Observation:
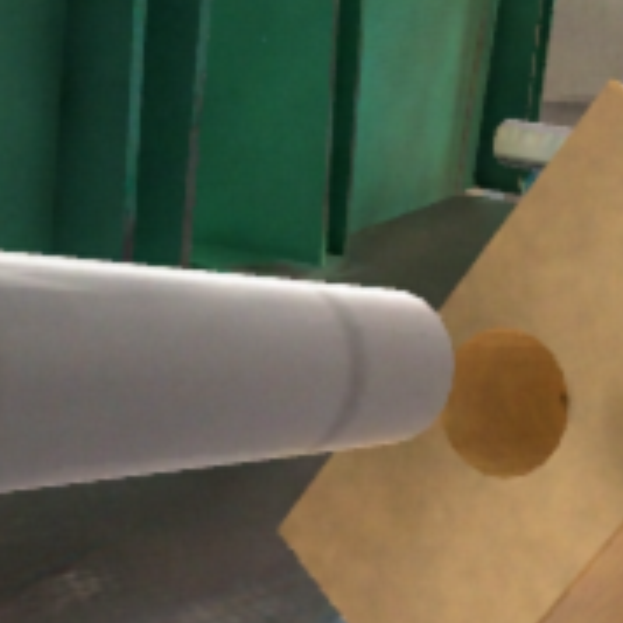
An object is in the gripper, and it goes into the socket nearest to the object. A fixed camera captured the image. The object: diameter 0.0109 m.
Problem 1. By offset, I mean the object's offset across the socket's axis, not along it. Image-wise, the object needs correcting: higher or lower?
Lower
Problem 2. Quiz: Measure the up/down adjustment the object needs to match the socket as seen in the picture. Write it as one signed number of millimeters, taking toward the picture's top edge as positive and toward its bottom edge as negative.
-3 mm
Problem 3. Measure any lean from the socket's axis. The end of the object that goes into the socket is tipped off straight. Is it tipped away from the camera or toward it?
away
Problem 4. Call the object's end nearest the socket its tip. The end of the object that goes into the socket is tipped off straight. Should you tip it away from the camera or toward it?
toward
